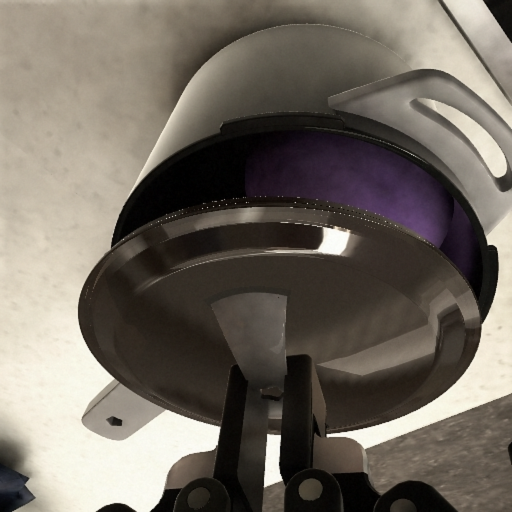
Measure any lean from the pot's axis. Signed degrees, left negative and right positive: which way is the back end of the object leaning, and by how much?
+2°
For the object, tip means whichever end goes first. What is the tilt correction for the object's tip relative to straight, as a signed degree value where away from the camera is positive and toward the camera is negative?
+7°
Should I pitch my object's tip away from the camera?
Yes.
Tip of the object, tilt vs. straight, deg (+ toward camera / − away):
7°
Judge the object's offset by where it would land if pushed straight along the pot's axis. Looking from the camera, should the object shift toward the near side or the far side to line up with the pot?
Near side
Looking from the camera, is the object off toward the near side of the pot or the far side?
Far side
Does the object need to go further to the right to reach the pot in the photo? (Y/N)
Y
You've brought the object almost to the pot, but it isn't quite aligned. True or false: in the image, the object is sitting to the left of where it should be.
True
